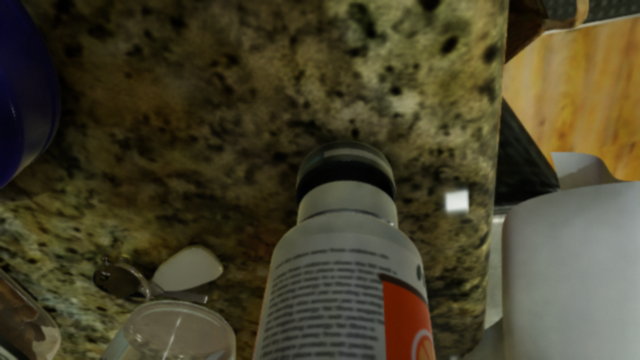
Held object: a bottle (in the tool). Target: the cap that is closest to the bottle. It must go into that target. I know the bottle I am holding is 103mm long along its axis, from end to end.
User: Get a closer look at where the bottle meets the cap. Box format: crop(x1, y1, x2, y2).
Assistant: crop(220, 40, 540, 360)
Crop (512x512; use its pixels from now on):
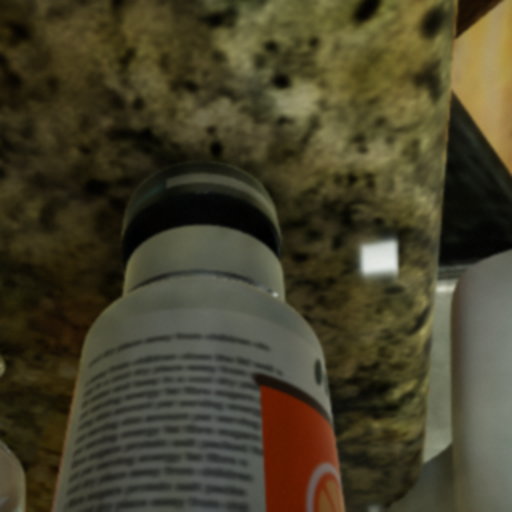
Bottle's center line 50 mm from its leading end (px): (197, 494)
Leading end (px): (203, 279)
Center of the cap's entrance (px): (200, 257)
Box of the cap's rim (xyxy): [125, 196, 276, 308]
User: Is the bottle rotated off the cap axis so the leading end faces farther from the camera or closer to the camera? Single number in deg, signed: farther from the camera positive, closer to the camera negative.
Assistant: -6
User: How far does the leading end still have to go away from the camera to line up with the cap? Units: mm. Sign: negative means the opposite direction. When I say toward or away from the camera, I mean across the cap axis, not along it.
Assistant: 0.3
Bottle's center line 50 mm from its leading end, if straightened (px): (208, 481)
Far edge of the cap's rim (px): (201, 309)
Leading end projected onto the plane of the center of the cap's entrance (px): (203, 256)
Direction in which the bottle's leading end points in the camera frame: [0.07, -0.71, 0.70]
